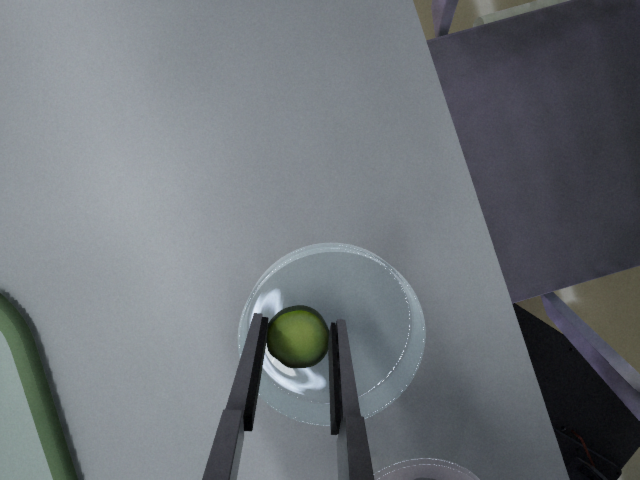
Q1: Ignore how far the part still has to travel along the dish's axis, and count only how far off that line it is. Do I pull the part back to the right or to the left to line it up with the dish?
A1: right
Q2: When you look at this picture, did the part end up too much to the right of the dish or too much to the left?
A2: left
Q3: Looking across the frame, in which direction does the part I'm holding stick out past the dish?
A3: To the left.
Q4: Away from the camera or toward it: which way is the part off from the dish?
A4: toward
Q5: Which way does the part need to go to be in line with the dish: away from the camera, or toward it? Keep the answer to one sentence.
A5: It needs to go away from the camera.
